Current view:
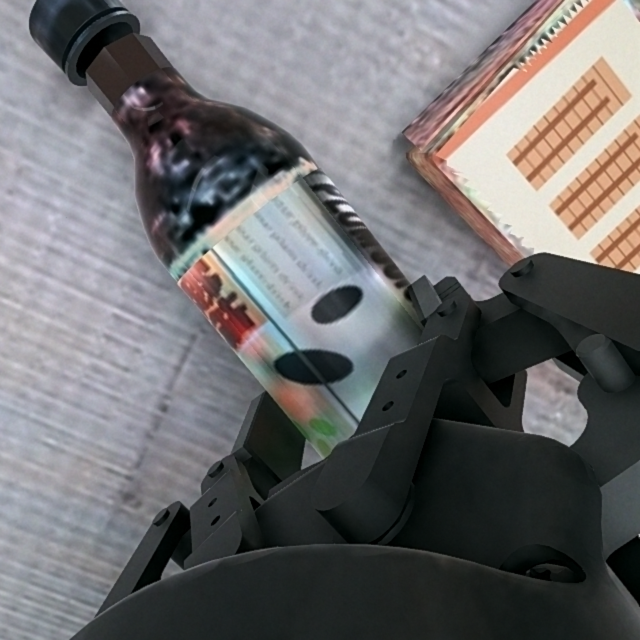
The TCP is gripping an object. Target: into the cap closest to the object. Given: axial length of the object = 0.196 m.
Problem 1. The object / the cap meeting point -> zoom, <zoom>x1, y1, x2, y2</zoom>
<zoom>0, 0, 340, 340</zoom>
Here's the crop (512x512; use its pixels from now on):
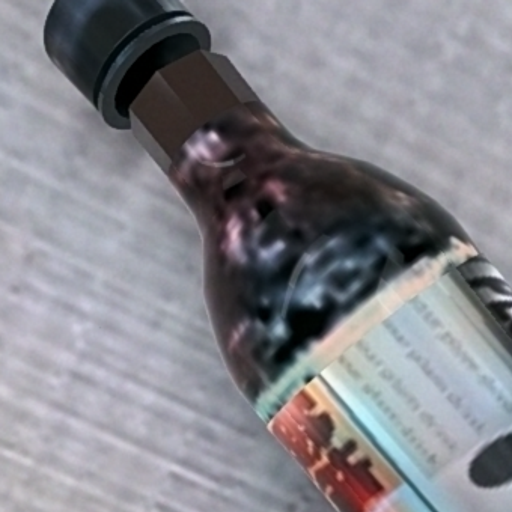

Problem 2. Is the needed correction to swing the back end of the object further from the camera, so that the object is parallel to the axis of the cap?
yes

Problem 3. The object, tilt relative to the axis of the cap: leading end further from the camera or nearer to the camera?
further

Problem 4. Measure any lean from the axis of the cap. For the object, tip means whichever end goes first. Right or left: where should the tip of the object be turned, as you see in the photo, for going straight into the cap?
left

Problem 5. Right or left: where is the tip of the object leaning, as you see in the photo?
right

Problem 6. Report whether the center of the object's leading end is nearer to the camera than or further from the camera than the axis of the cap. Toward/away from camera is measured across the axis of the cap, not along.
nearer
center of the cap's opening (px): (158, 77)
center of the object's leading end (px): (178, 94)
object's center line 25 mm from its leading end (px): (258, 193)
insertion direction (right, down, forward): [-0.67, -0.72, -0.17]
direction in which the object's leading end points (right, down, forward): [-0.62, -0.77, -0.15]
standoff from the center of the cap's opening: 11.4 mm
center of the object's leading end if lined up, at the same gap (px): (195, 118)
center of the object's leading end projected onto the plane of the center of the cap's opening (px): (137, 49)
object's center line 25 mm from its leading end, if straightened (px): (265, 188)
